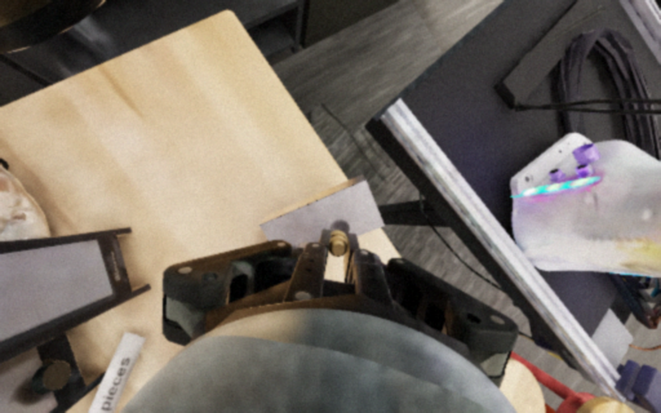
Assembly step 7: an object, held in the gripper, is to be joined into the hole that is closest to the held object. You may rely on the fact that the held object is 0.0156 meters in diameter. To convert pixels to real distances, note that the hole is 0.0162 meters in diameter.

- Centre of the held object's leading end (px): (337, 240)
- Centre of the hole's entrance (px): (340, 228)
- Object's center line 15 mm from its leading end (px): (337, 245)
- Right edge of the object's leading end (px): (347, 239)
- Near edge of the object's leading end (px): (336, 230)
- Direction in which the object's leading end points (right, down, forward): [0.00, -0.12, 0.99]
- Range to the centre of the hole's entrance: 19.7 cm
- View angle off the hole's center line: 24 deg
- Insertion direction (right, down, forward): [0.02, -0.32, 0.95]
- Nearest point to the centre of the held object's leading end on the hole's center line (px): (340, 239)
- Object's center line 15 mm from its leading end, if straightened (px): (337, 250)
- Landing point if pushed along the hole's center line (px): (337, 229)

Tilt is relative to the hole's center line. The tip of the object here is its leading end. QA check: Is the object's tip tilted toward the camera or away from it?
The tip is tilted 12° away from the camera.

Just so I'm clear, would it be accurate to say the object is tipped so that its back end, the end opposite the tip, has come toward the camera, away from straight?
Yes

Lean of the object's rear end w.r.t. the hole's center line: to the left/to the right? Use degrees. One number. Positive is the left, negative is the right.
-2

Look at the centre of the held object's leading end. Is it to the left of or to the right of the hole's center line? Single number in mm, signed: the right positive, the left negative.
-2.5
